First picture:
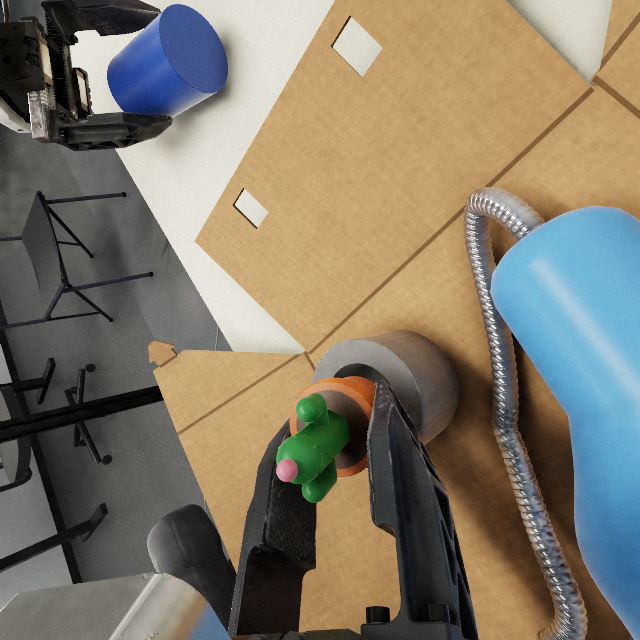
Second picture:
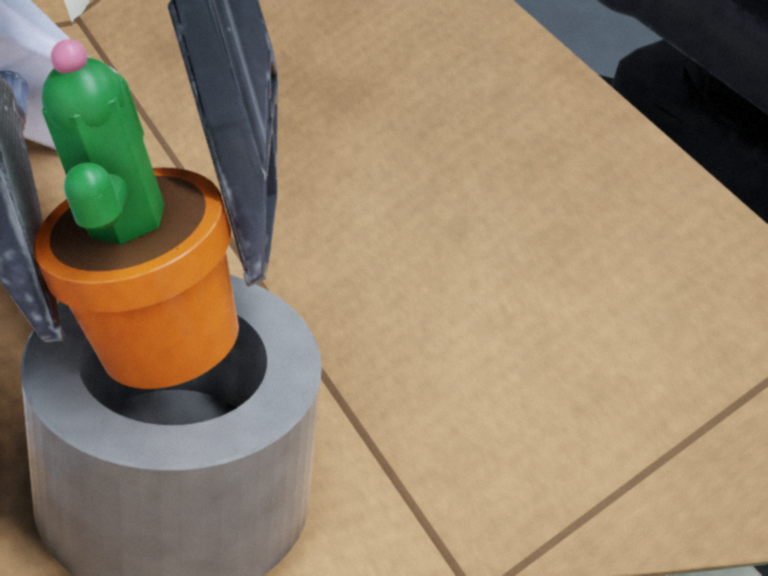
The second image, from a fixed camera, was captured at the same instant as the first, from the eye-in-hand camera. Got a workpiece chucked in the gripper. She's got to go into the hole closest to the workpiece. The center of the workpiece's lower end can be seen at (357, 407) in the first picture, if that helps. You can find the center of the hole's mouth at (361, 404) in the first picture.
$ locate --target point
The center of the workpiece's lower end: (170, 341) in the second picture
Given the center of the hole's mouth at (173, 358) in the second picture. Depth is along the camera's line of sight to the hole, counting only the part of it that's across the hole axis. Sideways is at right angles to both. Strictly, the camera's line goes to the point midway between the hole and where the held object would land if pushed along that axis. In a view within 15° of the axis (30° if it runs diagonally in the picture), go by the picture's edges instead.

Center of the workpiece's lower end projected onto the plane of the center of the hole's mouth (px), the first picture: (362, 404)
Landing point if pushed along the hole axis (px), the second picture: (170, 357)
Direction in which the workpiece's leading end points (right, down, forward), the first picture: [0.40, -0.07, 0.91]
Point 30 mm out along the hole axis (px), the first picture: (317, 424)
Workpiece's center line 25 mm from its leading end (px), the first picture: (336, 426)
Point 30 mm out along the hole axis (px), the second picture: (173, 237)

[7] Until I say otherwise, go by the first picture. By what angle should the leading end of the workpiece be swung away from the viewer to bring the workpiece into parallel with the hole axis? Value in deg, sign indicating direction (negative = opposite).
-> -14.3

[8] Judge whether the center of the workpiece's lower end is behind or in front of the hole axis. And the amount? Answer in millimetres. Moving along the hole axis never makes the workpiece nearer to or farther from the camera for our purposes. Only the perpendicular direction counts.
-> In front, 1 mm
